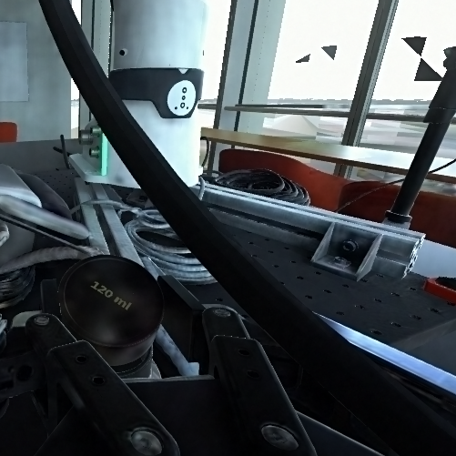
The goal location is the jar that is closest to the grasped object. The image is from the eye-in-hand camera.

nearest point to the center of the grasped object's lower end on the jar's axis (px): (106, 315)
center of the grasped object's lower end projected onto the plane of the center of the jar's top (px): (105, 339)
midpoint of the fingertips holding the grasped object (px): (105, 293)
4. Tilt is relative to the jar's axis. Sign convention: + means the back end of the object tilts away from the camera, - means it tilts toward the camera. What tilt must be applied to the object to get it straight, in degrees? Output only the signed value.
+22
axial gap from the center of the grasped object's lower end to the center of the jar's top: 13.9 mm
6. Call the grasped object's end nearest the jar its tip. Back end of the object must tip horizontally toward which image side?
Left
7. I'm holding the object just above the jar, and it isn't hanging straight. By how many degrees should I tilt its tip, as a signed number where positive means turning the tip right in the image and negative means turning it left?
5°
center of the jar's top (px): (105, 339)
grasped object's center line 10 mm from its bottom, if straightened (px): (107, 297)
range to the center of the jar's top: 18.5 cm
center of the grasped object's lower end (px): (106, 315)
